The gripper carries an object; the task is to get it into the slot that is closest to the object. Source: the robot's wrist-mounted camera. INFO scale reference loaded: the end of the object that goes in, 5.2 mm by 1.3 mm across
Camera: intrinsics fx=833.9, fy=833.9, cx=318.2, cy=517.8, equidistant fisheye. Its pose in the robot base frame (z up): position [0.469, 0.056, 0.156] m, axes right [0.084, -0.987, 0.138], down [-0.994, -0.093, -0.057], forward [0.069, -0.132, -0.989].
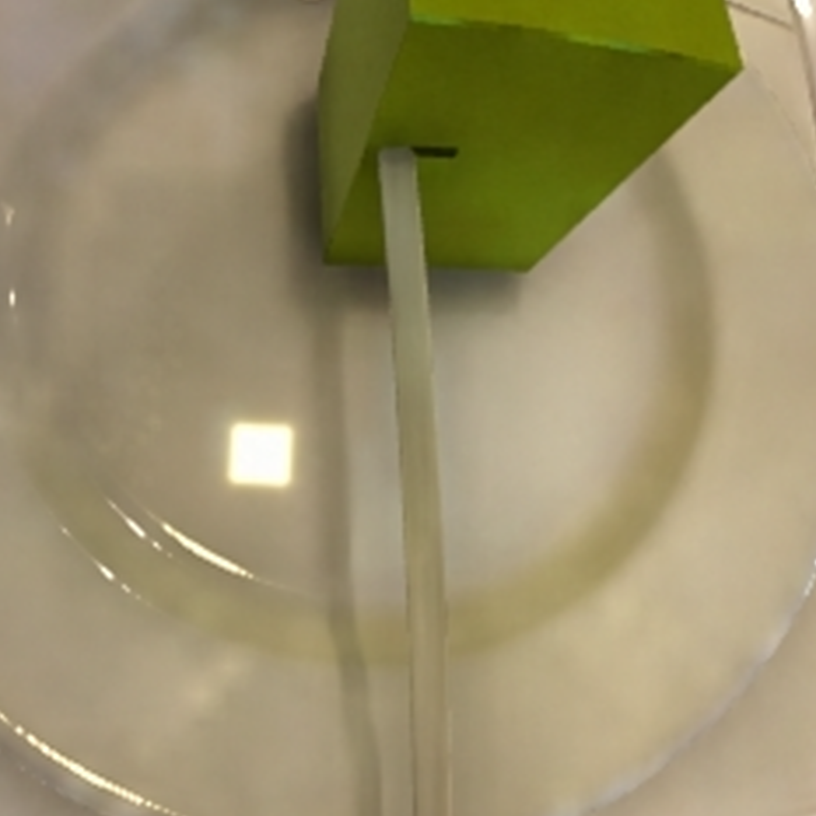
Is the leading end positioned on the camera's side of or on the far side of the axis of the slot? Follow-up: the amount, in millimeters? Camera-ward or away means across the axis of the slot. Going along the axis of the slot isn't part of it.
3.7 mm to the camera's side
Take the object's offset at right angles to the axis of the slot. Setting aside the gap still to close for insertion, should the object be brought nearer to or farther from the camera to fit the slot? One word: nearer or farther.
farther
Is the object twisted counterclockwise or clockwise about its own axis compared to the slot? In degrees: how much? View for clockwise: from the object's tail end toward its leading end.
Can't tell exactly from this view: somewhere between 7° counterclockwise and 49° counterclockwise. I'd look again from closer, or from another side.
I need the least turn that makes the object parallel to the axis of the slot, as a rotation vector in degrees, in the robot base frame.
[0, 1, -1]
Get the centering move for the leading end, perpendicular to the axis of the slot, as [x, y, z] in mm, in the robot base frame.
[0.7, -5.8, -2.1]
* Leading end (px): (395, 149)
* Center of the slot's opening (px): (432, 152)
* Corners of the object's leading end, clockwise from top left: (377, 149), (413, 146), (414, 150), (378, 153)
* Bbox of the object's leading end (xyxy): [377, 146, 414, 153]
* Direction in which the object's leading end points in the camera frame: [-0.04, -1.00, 0.04]
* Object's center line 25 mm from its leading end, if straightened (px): (407, 325)
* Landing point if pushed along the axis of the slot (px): (395, 141)
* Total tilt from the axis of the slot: 1°
